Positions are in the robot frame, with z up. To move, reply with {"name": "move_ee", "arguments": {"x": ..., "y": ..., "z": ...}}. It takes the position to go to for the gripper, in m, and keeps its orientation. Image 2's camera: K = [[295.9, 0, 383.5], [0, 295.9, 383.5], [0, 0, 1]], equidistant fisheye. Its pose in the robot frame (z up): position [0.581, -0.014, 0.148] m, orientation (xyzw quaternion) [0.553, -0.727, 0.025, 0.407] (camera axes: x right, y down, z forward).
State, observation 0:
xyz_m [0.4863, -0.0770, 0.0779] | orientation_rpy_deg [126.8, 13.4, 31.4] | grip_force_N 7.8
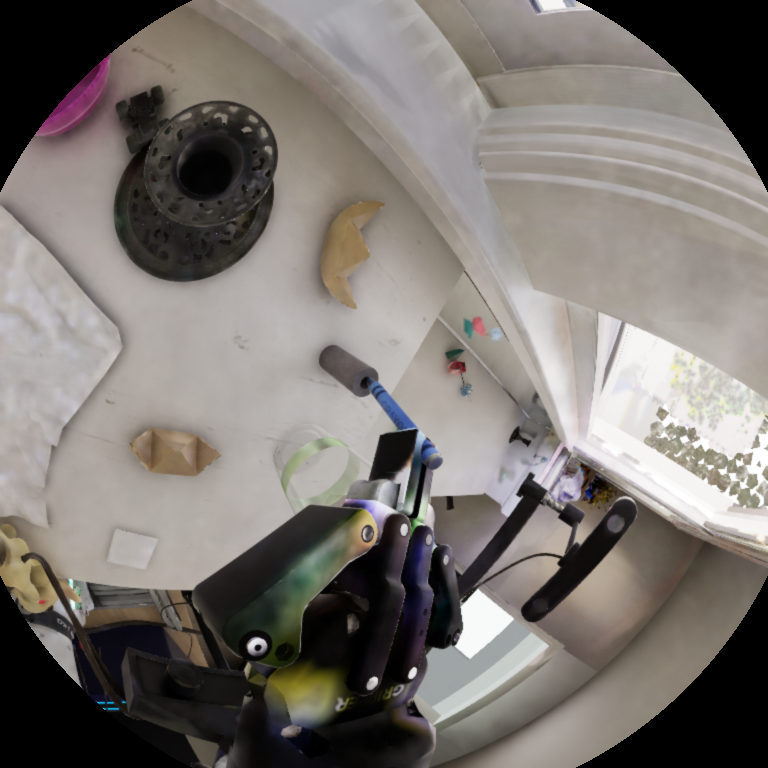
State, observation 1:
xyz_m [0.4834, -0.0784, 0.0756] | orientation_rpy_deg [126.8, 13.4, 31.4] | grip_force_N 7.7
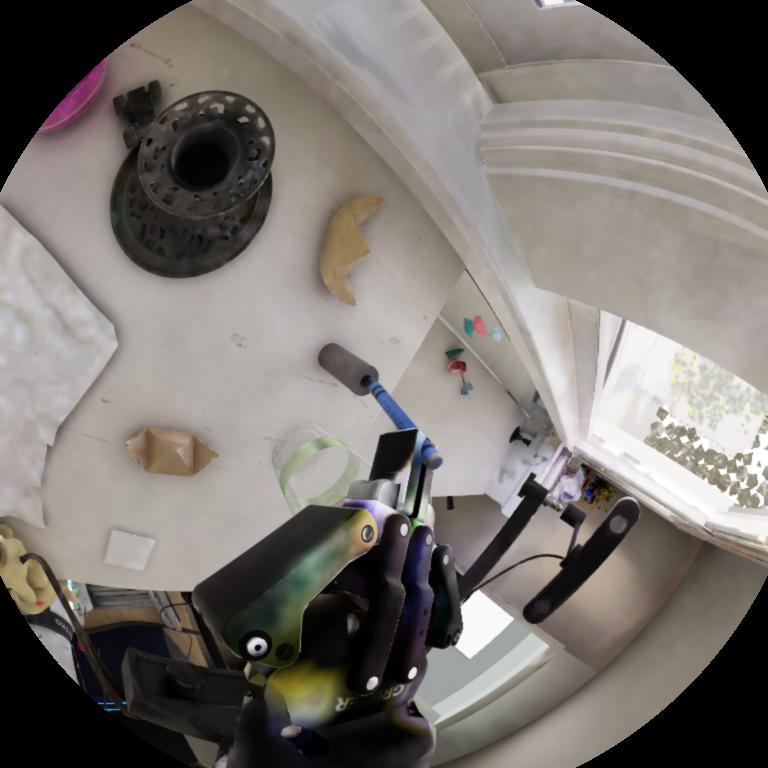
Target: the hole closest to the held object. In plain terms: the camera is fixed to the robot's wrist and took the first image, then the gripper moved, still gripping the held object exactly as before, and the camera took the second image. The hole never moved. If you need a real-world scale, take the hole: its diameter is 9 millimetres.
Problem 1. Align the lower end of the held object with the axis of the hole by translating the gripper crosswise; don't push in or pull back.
{"name": "move_ee", "arguments": {"x": 0.4802, "y": -0.0784, "z": 0.0756}}
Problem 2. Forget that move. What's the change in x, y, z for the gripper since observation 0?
[-0.0029, -0.0014, -0.0023]
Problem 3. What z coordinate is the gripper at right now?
0.0756
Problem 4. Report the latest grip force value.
7.7 N
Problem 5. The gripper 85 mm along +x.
{"name": "move_ee", "arguments": {"x": 0.5684, "y": -0.0784, "z": 0.0756}}
